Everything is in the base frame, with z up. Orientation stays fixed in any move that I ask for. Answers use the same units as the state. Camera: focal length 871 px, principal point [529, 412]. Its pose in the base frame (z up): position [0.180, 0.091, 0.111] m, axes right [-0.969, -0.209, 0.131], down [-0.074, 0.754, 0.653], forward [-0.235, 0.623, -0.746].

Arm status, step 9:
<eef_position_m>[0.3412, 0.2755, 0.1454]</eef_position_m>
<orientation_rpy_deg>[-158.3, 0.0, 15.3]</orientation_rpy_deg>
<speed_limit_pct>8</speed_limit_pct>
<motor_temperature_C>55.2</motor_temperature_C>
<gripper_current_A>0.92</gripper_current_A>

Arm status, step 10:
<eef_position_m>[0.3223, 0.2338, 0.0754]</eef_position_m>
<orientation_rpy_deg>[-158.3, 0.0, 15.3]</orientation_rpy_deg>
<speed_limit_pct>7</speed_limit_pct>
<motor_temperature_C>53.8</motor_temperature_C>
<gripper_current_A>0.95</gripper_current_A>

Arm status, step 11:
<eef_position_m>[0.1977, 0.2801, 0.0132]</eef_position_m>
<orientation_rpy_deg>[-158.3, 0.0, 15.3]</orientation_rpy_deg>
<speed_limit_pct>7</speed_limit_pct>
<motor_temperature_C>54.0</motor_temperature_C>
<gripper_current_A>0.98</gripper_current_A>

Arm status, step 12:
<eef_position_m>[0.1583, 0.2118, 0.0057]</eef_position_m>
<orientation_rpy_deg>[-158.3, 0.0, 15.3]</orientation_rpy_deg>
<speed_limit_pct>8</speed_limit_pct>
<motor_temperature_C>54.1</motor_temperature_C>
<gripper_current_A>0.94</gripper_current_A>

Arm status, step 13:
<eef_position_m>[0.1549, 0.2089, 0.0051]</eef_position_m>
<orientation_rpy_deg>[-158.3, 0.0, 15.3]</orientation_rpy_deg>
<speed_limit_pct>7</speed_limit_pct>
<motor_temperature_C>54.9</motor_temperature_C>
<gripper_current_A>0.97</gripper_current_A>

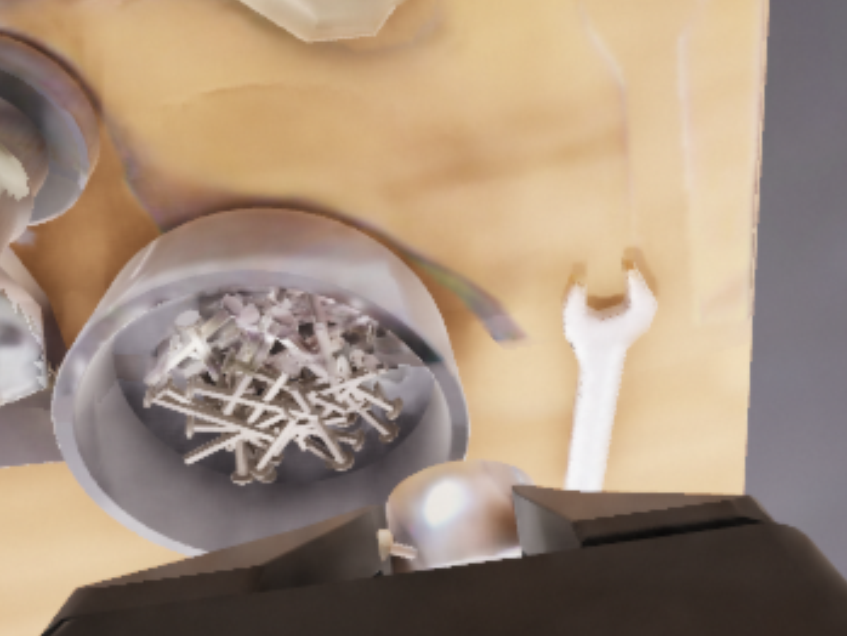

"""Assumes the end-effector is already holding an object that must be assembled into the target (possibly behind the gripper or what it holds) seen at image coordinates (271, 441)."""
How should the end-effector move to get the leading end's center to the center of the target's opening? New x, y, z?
[0.1909, 0.2088, -0.0083]

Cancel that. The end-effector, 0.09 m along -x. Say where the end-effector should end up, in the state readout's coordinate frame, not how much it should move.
[0.0649, 0.2089, 0.0051]

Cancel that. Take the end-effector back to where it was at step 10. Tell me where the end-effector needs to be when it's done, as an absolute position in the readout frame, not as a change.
[0.3223, 0.2338, 0.0754]
